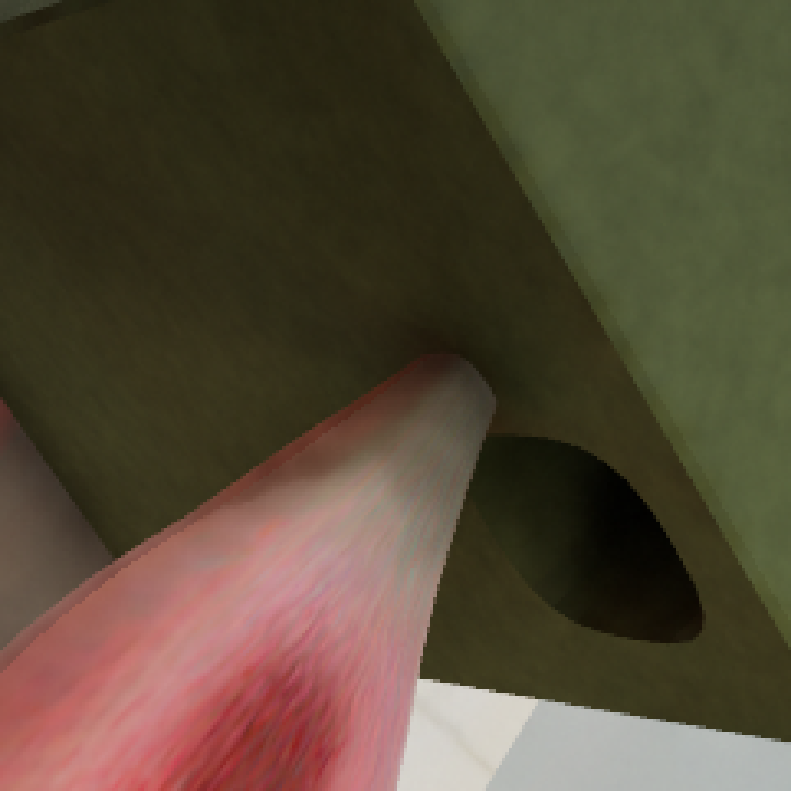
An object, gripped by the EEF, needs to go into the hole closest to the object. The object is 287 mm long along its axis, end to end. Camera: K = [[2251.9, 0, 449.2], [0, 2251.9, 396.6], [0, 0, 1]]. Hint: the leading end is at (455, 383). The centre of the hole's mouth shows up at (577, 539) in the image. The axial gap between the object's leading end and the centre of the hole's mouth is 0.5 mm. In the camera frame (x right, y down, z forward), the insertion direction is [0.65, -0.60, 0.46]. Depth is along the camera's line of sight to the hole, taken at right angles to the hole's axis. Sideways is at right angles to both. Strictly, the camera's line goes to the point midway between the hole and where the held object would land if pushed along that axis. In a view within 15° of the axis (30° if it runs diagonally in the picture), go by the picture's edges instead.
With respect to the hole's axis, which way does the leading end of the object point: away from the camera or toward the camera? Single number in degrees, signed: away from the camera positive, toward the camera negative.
6

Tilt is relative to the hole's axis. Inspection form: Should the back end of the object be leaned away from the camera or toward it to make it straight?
The back end should be leaned 6° away from the camera.

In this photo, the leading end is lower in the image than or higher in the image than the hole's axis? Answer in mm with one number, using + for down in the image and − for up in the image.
-9.7

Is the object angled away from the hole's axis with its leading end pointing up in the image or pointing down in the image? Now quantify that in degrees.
up, 8°

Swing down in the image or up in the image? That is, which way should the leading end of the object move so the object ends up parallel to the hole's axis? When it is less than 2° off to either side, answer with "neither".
down
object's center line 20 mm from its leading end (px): (221, 681)
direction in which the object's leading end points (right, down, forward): [0.51, -0.66, 0.55]
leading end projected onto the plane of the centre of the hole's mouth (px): (461, 377)
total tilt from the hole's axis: 10°
